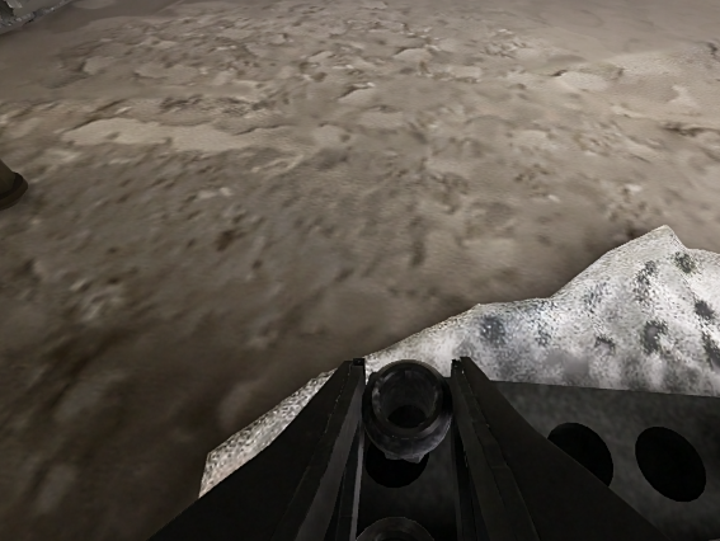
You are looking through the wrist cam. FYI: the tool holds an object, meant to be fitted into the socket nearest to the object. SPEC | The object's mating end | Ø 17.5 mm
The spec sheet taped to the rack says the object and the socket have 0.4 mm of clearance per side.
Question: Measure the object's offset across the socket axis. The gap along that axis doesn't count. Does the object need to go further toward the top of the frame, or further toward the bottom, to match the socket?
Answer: Further toward the bottom
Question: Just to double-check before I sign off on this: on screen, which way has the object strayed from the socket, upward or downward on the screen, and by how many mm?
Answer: Upward, 4 mm
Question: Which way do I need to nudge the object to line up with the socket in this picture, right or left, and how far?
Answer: Left, 3 mm
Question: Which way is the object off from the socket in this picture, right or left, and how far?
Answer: Right, 3 mm
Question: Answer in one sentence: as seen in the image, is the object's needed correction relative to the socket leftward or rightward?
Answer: Its needed correction is leftward.
